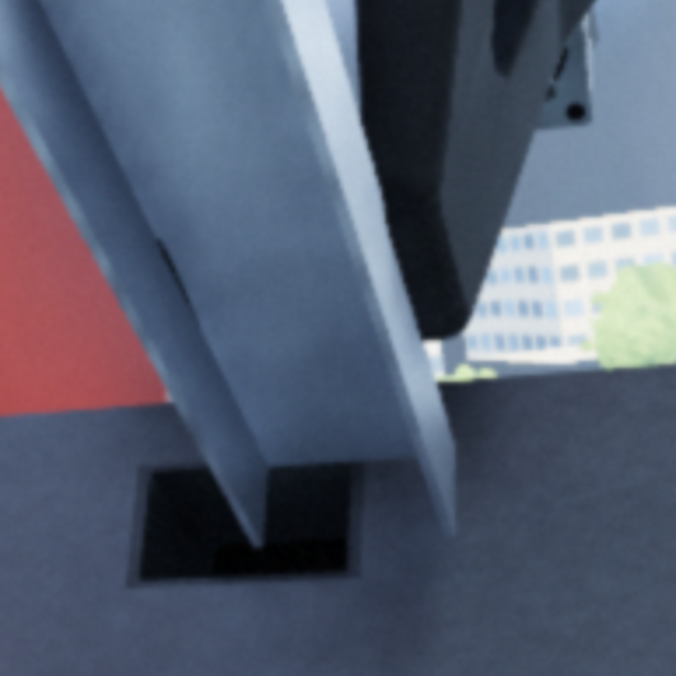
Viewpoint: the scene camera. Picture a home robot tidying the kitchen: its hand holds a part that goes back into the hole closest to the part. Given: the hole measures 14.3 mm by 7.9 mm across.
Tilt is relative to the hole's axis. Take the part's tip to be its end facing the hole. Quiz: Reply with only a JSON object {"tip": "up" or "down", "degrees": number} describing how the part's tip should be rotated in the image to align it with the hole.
{"tip": "up", "degrees": 4}
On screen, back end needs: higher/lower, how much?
Lower, 4°
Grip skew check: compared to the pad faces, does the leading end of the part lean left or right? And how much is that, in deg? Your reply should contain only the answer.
0 degrees
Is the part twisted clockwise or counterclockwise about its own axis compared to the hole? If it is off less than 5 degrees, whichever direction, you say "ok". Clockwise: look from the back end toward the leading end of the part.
ok
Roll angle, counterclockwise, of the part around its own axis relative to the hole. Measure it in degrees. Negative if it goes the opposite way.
2
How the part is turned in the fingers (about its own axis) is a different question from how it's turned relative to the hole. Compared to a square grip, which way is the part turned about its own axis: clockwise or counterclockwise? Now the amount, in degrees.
0 degrees
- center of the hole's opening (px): (245, 519)
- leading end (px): (354, 497)
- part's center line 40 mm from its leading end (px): (180, 77)
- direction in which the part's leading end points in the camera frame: [0.22, 0.49, 0.84]
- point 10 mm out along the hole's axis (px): (194, 459)
